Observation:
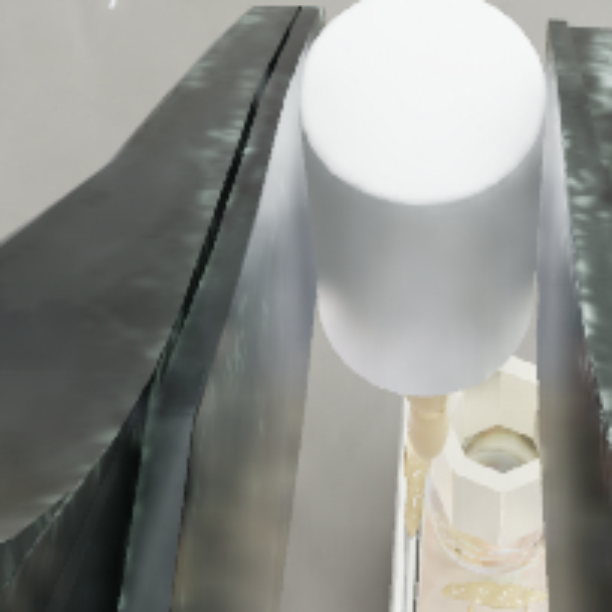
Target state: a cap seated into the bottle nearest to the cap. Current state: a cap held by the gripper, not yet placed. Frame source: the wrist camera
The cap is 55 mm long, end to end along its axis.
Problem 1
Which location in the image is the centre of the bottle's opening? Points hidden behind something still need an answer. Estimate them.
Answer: (501, 421)

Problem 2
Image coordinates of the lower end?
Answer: (428, 444)

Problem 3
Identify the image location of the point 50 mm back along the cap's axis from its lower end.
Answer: (422, 130)

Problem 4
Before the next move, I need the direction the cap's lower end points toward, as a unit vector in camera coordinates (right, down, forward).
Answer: [0.01, 0.63, 0.78]

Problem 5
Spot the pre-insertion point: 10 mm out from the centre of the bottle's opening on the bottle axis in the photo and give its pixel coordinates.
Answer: (504, 382)

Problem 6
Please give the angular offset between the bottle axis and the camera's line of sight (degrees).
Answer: 17 deg

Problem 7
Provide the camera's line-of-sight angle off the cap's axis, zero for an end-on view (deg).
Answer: 22 deg

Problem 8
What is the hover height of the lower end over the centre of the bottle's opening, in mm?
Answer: 1 mm

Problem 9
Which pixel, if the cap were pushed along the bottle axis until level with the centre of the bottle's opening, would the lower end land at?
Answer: (429, 448)

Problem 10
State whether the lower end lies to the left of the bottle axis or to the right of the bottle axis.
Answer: left

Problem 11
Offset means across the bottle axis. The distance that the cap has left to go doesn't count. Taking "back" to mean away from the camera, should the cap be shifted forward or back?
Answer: back

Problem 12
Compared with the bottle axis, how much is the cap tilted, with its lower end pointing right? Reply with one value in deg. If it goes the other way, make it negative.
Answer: 0

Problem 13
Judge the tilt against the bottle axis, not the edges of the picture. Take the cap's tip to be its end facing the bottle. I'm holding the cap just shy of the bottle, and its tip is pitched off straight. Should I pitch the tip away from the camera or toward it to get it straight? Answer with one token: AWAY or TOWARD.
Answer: AWAY

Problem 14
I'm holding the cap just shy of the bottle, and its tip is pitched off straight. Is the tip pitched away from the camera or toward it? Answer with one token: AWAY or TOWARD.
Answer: TOWARD
